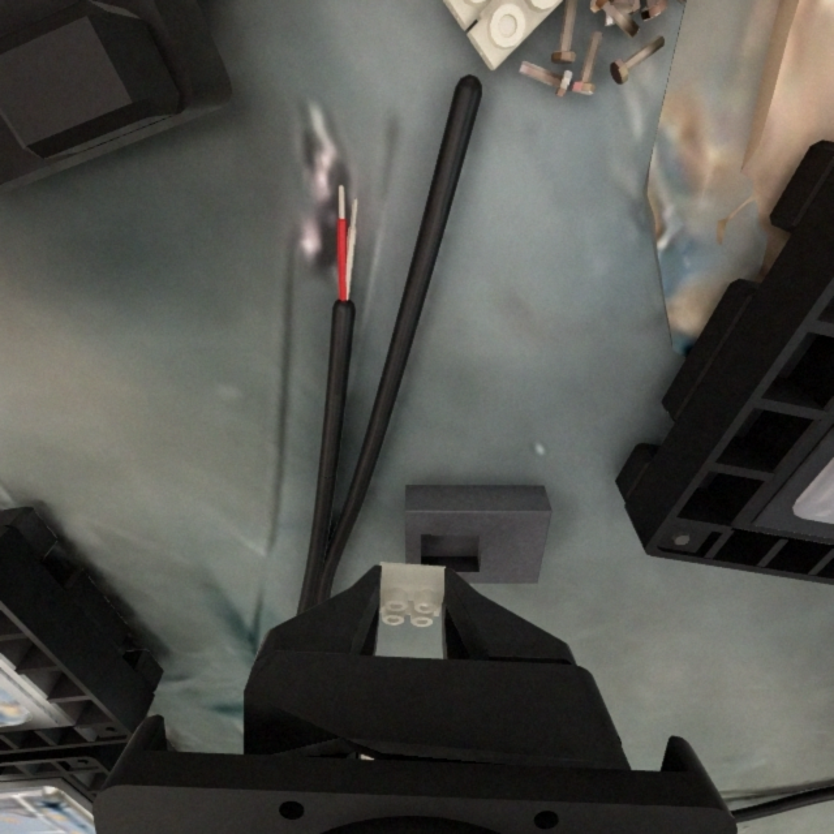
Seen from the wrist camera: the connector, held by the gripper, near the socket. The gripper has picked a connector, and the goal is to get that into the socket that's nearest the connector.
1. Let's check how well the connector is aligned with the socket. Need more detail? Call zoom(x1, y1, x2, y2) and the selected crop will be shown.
zoom(230, 380, 500, 650)
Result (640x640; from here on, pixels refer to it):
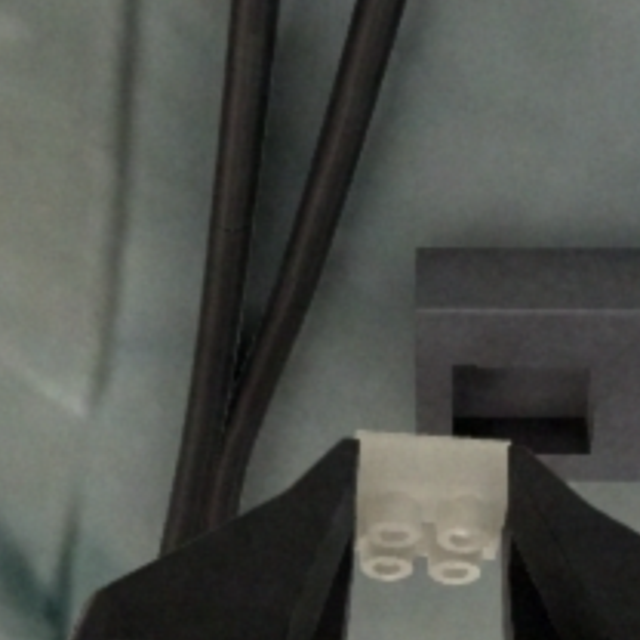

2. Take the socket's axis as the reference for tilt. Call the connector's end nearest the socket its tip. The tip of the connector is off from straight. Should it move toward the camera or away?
away

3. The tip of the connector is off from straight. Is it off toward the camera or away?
toward
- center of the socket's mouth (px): (523, 411)
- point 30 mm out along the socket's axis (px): (534, 562)
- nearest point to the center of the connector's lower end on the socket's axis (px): (530, 501)
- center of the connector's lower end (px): (426, 465)
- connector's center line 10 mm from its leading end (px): (425, 525)
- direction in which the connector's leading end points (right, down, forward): [0.01, -0.69, 0.73]

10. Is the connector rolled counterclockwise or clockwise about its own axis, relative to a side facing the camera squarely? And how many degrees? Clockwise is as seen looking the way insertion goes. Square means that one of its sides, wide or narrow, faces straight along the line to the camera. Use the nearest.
clockwise, 6°

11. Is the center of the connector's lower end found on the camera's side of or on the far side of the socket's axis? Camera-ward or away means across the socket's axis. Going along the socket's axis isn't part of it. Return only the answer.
camera's side

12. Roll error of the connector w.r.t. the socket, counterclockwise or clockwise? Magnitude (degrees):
clockwise, 7°
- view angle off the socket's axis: 48°
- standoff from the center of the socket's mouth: 18.8 mm
